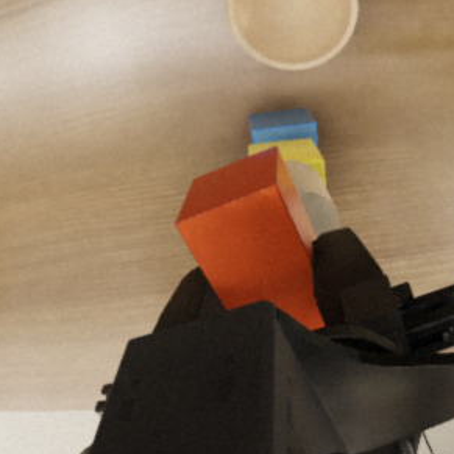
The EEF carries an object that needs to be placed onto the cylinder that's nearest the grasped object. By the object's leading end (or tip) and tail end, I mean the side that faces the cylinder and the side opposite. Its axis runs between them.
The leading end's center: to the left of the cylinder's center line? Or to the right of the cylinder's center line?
Left
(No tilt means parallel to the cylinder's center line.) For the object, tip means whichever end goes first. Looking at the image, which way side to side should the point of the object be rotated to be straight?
Left
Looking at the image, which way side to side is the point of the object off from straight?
Right
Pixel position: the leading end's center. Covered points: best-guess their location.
(271, 239)
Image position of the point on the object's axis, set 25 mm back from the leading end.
(271, 284)
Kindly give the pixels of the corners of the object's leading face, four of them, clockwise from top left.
(191, 179), (277, 144), (340, 291), (266, 315)
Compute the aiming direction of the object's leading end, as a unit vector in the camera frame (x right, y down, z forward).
[0.01, -0.53, 0.85]
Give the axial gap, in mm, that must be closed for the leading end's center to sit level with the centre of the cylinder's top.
3 mm
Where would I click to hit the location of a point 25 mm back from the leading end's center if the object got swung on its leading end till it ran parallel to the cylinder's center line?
(279, 283)
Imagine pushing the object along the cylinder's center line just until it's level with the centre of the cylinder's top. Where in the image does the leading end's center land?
(270, 234)
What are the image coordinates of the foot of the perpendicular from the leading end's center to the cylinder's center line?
(299, 235)
